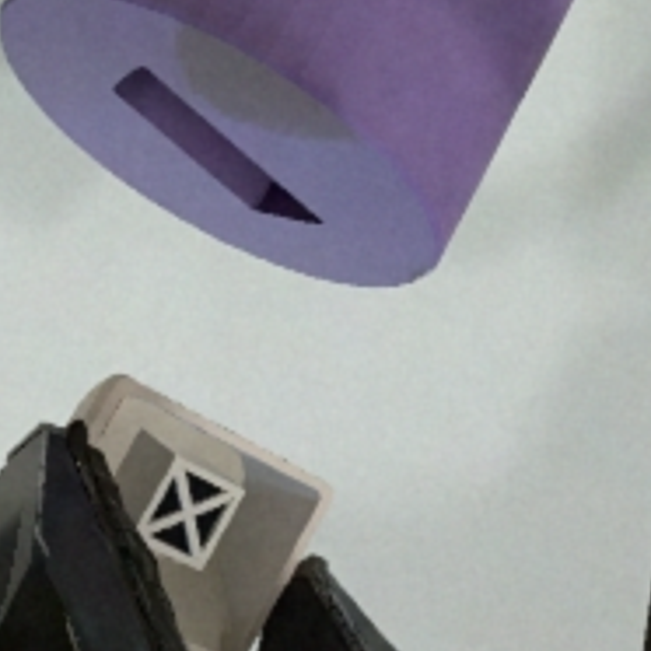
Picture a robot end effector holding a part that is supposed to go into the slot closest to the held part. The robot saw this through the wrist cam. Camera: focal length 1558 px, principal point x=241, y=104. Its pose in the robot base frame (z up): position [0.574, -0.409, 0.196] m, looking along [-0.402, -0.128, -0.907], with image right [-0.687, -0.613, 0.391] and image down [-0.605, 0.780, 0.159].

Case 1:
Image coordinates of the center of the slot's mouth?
x=210, y=150

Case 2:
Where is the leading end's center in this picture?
x=211, y=418

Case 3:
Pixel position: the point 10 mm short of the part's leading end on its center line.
x=152, y=526

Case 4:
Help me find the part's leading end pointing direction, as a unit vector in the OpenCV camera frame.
[0.48, -0.86, 0.14]

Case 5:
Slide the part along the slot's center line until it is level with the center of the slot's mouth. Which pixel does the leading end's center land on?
x=337, y=192

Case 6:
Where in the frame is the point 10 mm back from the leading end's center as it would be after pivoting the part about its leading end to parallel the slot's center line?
x=152, y=525

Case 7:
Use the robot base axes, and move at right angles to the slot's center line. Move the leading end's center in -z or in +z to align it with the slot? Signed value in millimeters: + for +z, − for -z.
-11

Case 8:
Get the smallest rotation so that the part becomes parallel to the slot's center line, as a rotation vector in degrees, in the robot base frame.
[12, 2, -7]

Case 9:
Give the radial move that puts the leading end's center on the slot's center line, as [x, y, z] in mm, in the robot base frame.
[7.4, 3.3, -11.2]

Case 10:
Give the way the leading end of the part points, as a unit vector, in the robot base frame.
[0.13, -0.99, -0.08]

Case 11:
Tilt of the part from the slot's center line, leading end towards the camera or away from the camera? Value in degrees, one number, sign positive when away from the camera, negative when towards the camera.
-14

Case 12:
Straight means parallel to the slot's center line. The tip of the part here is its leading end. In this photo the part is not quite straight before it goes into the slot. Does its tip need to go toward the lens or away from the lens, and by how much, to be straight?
Away from the lens, 14°

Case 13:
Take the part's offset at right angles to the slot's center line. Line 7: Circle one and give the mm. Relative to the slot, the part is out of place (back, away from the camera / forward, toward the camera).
Forward, toward the camera, 7 mm

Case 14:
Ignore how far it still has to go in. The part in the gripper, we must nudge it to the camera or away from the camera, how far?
Away from the camera, 7 mm.

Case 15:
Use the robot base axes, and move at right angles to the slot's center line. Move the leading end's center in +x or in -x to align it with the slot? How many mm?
+x, 7 mm
